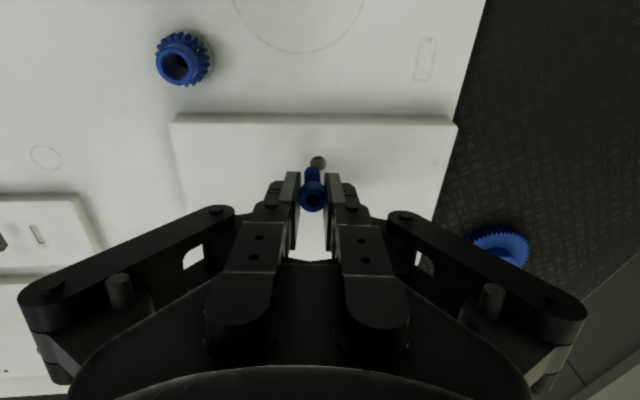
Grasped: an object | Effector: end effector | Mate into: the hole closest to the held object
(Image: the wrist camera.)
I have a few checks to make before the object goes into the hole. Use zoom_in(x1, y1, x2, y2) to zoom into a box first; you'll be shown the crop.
zoom_in(270, 120, 370, 220)
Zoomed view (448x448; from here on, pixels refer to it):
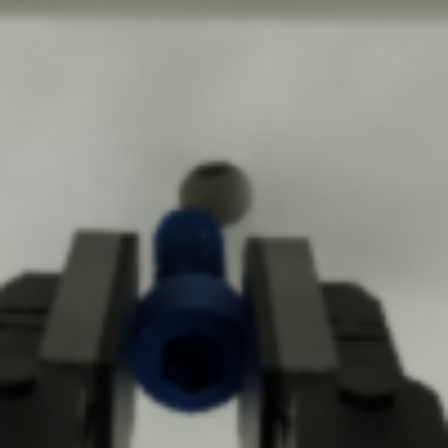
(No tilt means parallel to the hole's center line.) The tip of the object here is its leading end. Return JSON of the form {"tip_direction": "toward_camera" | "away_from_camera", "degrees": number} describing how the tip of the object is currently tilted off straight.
{"tip_direction": "away_from_camera", "degrees": 3}
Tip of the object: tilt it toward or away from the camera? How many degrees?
Toward, 3°
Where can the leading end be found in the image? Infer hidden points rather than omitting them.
[188, 236]
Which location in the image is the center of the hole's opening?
[216, 196]
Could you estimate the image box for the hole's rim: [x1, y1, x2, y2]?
[179, 163, 252, 228]
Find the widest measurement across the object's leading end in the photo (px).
70 px
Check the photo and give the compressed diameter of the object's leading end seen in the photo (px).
62 px
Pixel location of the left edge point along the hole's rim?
[179, 202]
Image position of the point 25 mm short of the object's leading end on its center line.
[191, 344]
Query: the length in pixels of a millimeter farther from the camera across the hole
7.2
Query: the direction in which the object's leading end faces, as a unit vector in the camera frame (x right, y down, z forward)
[-0.03, -0.52, 0.85]
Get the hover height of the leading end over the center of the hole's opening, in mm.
6.9 mm
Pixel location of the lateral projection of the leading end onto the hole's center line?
[221, 223]
